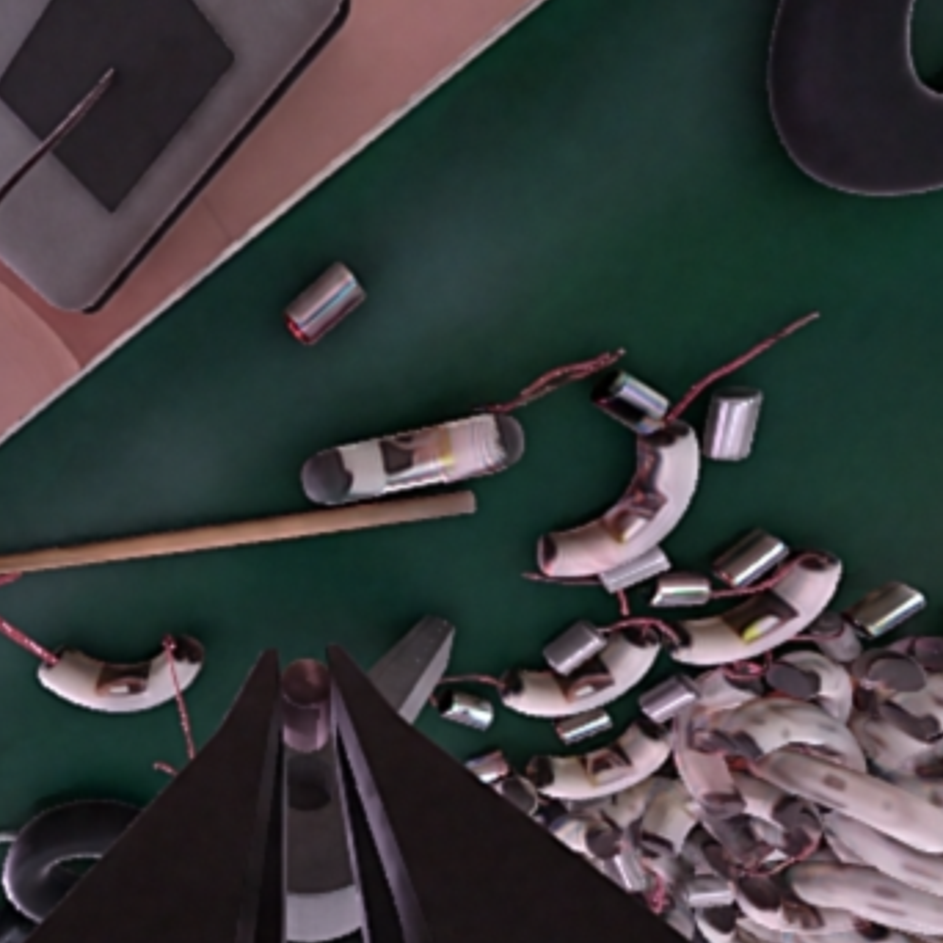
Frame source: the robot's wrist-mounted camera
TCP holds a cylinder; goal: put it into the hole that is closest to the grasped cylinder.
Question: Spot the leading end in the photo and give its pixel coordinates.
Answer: [305, 728]
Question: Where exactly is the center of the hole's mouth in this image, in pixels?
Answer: [305, 781]
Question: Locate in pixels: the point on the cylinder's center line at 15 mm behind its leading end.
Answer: [306, 690]
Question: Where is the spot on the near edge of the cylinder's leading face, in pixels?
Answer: [304, 752]
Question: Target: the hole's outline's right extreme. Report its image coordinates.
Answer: [336, 783]
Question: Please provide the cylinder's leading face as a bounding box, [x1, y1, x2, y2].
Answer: [280, 706, 329, 752]
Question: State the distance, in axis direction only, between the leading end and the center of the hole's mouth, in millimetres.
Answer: 26.2 mm
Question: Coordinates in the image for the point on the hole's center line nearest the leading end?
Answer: [308, 710]
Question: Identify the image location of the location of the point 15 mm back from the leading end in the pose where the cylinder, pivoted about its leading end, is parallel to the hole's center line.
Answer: [306, 679]
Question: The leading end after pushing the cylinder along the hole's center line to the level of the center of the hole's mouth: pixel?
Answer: [302, 800]
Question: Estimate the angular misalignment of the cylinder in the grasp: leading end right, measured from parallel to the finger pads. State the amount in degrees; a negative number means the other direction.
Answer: -3
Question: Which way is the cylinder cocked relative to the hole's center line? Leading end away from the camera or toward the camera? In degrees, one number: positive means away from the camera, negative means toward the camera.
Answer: 10
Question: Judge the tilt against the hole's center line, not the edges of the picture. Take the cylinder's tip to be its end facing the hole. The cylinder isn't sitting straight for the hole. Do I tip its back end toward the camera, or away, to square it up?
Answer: Away
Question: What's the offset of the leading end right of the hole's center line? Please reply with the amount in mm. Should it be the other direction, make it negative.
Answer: -0.6
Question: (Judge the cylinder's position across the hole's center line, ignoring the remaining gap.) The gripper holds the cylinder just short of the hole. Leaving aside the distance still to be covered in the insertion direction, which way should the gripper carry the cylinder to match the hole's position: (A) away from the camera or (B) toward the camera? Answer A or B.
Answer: A
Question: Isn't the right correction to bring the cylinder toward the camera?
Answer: No
